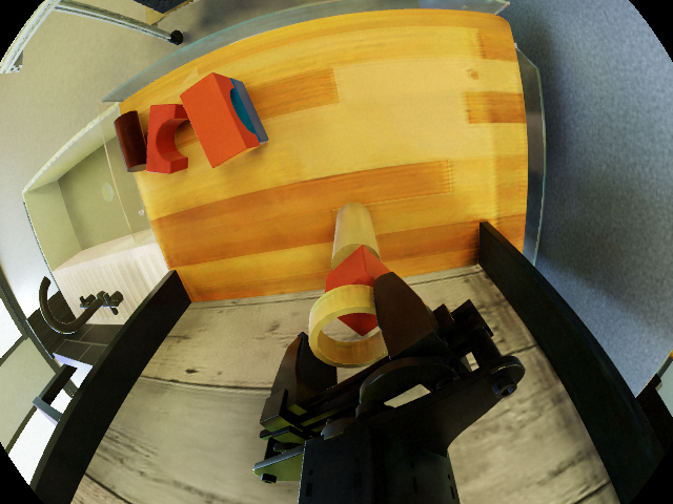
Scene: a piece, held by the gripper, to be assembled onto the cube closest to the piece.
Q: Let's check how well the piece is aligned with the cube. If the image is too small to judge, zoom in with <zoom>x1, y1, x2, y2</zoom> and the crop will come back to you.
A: <zoom>240, 190, 440, 390</zoom>
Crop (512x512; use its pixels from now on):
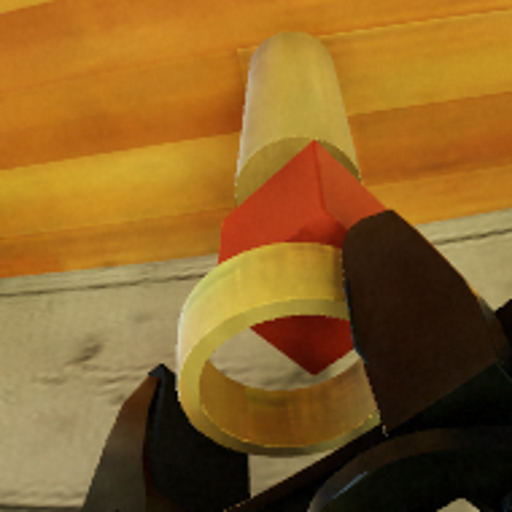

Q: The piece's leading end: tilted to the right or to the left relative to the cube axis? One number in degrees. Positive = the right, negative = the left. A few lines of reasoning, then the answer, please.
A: Leading end at (288, 329)
10 mm back along its center line: (294, 367)
If it were straight, that would be at (289, 366)
The difference has a component of 5.2 px to the right
At about 5.7 px/mm, that's 5.2 / 5.7 = 0.9 mm
Its back end leans asin(0.9 / 10) = 5° that way, so its leading end points to the left
Answer: -5

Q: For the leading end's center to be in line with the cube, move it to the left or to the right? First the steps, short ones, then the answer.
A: Leading end at (288, 329), cube at (319, 301)
Gap along the axis ≈ 5.8 mm
Pushed straight on, it lands at (288, 310)
Its miss has a component of 31.1 px to the left
Scale that way ≈ 5.18 px/mm
Offset = 31.1 / 5.18 = 6.0 mm
Answer: right
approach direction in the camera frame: [0.04, -0.43, 0.90]
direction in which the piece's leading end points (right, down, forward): [-0.05, -0.47, 0.88]
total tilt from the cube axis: 6 degrees
